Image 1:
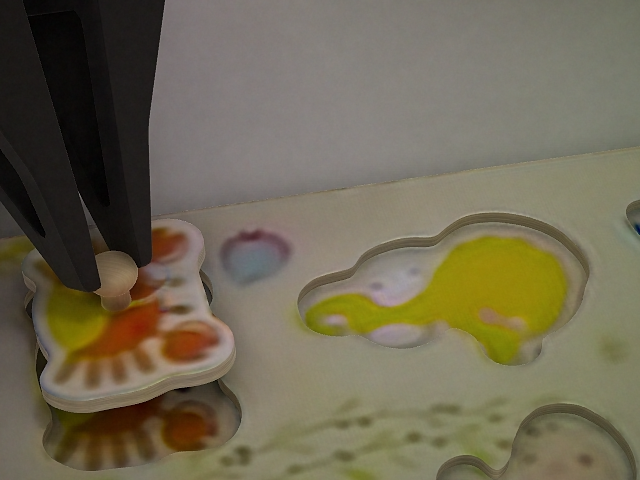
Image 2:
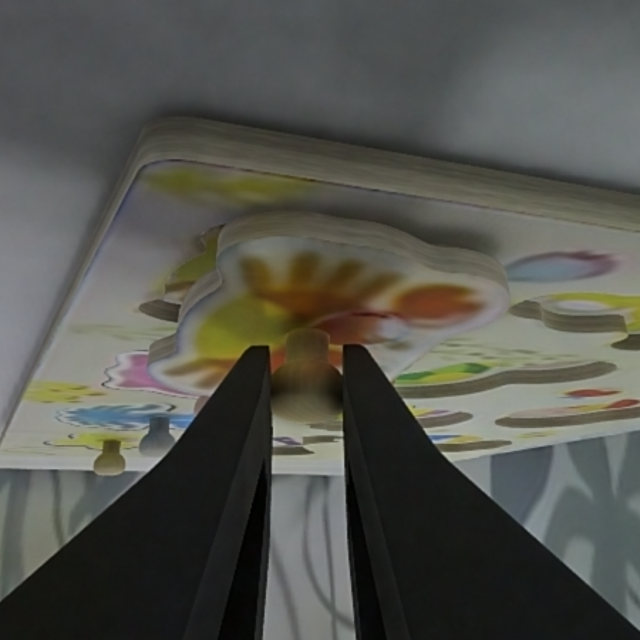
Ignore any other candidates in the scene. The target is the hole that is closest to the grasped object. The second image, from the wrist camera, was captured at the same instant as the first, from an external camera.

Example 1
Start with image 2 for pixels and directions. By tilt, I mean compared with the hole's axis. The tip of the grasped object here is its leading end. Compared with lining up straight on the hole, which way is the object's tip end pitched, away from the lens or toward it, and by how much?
Away from the lens, 11°
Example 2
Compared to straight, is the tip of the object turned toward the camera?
No
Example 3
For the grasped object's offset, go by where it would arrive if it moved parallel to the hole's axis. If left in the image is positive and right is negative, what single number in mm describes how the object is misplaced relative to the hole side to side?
-3 mm
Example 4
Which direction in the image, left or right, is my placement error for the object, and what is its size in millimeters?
Right, 3 mm
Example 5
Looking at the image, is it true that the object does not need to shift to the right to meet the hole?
Yes
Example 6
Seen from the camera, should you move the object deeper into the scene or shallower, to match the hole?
Deeper
